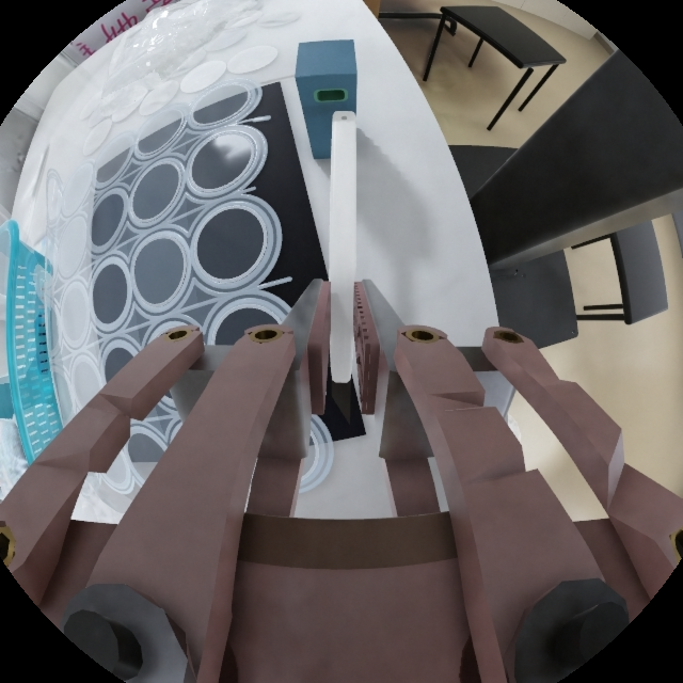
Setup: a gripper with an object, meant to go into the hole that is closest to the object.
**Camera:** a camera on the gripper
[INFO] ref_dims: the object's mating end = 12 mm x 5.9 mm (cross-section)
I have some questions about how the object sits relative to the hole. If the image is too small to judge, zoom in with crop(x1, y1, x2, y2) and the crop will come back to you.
crop(290, 70, 400, 180)
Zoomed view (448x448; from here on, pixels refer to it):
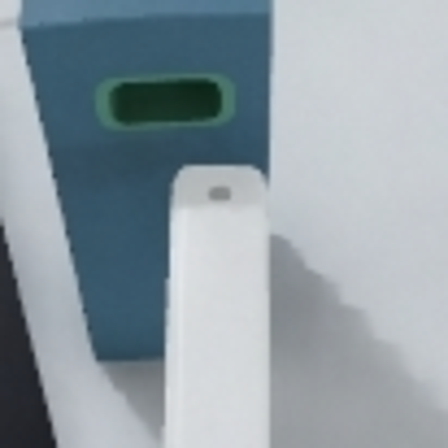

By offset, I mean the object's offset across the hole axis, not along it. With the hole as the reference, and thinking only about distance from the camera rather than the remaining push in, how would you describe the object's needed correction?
Closer to the camera

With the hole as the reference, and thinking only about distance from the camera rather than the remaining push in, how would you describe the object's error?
Further from the camera than the target

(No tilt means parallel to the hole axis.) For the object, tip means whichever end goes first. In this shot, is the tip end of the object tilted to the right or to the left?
It's tilted to the right.

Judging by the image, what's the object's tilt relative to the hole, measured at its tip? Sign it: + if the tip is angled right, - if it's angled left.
2°

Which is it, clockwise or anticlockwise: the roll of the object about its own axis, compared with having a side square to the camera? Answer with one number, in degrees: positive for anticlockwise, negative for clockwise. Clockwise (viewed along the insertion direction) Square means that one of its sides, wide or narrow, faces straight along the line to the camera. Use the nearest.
0

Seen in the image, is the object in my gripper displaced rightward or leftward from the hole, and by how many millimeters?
Rightward, 6.7 mm

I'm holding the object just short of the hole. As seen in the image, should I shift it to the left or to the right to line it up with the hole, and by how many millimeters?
To the left, 6.7 mm
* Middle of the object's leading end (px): (220, 172)
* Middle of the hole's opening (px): (165, 101)
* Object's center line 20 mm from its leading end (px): (219, 279)
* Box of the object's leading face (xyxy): [178, 160, 262, 185]
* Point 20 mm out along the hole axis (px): (166, 203)
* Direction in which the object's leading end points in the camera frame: [0.01, -1.00, -0.03]
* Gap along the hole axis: 9.1 mm
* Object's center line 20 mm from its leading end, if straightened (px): (224, 281)
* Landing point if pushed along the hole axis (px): (218, 129)
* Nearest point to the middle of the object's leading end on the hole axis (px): (166, 145)
